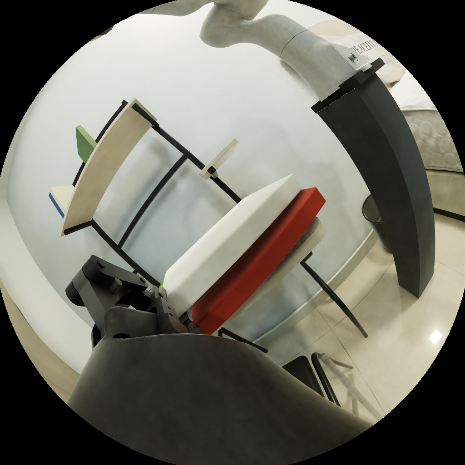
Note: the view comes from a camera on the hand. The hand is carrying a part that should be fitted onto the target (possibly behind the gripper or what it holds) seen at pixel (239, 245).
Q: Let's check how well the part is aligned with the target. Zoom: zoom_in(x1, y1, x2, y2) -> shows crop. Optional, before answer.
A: zoom_in(100, 100, 390, 390)
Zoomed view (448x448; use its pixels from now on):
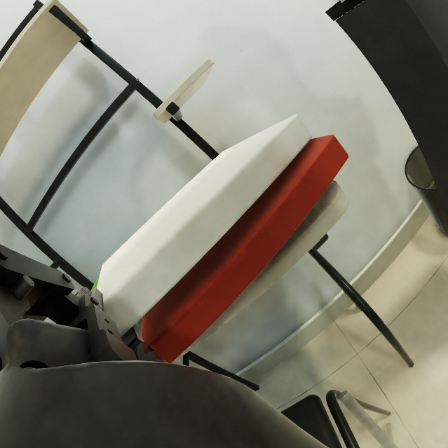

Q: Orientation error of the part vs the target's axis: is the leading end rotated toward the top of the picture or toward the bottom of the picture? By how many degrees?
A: Down, 6.5 degrees

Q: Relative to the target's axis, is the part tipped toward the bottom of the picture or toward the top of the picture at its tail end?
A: Up

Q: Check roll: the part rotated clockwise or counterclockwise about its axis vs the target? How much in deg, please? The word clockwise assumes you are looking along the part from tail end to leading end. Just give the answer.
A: Counterclockwise, 10.9 degrees

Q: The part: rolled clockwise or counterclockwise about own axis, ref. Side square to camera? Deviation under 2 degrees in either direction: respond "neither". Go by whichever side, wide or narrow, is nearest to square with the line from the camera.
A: Counterclockwise

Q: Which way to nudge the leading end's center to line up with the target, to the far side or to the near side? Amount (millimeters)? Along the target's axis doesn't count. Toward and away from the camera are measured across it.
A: Can't tell exactly from this view: probably between 7.0 mm to the near side and 6.0 mm to the far side. A closer look or another angle would help.
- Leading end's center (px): (196, 222)
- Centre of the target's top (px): (215, 225)
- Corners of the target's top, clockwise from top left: (256, 150), (333, 132), (139, 355), (143, 278)
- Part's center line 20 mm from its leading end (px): (181, 205)
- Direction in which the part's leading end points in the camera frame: [0.64, 0.74, 0.21]
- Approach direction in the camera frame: [0.72, 0.66, 0.22]
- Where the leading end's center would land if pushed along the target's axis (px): (208, 232)
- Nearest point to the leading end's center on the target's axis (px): (203, 214)
